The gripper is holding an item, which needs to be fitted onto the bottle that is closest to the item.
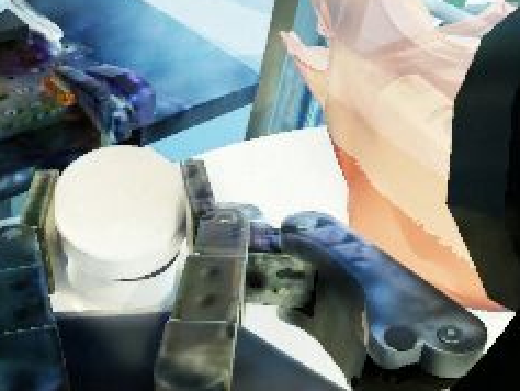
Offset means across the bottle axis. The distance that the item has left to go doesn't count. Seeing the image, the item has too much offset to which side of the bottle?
The left

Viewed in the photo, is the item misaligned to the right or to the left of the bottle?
Left

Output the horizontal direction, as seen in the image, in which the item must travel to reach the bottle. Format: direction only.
right

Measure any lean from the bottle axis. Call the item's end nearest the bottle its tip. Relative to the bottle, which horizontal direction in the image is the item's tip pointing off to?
Right

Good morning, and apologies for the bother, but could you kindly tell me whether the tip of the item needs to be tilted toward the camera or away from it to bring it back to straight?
Toward

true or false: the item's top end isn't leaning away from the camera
true

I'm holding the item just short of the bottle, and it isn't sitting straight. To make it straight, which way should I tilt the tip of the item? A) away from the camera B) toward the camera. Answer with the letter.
B
